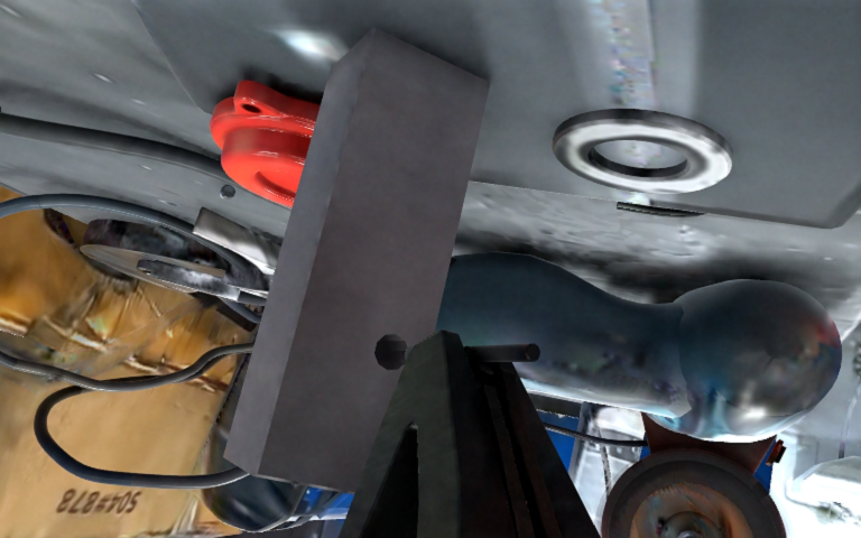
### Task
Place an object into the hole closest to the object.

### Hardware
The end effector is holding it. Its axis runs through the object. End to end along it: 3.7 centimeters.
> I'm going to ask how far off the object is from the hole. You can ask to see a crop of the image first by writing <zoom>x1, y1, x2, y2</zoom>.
<zoom>280, 240, 500, 460</zoom>
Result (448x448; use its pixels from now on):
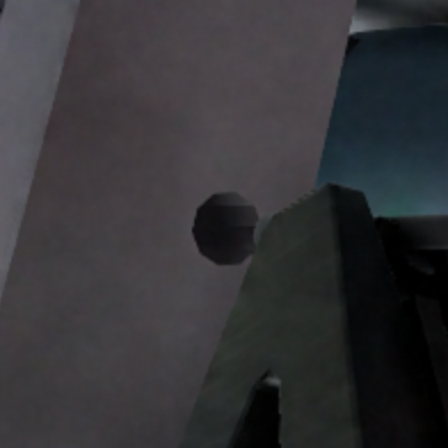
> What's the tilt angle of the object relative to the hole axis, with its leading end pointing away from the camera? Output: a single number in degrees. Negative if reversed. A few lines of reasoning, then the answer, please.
If it were straight, the object would be seen about 26° from end-on
It's seen about 26° from end-on
Its rear end leans 26 - 26 = 0°
Final answer: 0
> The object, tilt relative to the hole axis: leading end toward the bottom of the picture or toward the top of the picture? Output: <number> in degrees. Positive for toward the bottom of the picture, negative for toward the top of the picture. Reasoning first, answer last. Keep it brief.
Leading end at [272, 235]
20 mm back along its center line: [388, 233]
If it were straight, that would be at [387, 238]
The difference has a component of 5.6 px toward the top of the picture
At about 13.21 px/mm, that's 5.6 / 13.21 = 0.4 mm
Its rear end leans asin(0.4 / 20) = 1° that way, so its leading end points toward the bottom of the picture
Final answer: +1
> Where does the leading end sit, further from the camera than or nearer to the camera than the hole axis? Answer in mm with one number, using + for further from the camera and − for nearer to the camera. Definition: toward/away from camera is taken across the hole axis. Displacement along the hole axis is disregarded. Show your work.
Leading end at [272, 235], hole at [227, 228]
Gap along the axis ≈ 18.5 mm
Pushed straight in, it lands at [190, 233]
Its miss has a component of 36.3 px nearer to the camera
Scale that way ≈ 9.27 px/mm
Offset = 36.3 / 9.27 = 3.9 mm
Final answer: -3.9
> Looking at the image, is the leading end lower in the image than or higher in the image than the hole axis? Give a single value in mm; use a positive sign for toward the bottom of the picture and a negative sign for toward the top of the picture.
+0.5
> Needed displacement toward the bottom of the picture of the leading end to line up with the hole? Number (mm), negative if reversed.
-0.5
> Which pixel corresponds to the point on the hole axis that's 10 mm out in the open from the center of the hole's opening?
[270, 229]
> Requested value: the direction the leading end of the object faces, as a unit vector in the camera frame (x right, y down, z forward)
[-0.46, 0.11, 0.88]
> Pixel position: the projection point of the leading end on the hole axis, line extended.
[312, 230]
